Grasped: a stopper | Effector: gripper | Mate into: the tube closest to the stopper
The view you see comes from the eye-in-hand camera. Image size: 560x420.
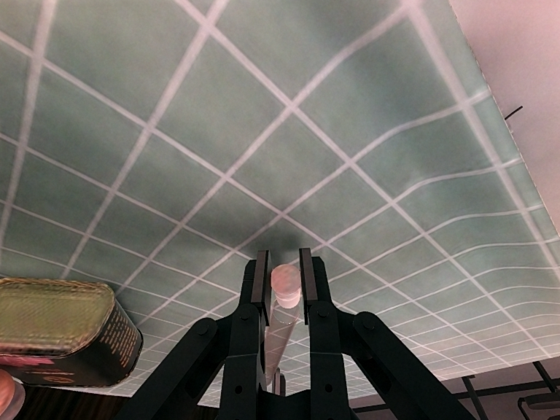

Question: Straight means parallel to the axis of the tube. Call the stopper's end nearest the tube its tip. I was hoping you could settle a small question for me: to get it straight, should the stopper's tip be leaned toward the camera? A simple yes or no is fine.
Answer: Yes

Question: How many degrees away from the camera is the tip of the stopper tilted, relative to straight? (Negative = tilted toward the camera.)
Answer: 7.3°

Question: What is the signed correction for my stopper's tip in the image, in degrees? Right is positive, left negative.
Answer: -9.7°

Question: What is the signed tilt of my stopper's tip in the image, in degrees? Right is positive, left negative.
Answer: 9.7°

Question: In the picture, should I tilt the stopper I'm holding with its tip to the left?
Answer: Yes

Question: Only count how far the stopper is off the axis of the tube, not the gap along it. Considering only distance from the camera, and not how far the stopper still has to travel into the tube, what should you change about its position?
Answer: Move it closer to the camera

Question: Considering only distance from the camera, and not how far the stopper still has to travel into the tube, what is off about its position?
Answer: It is too far from the camera
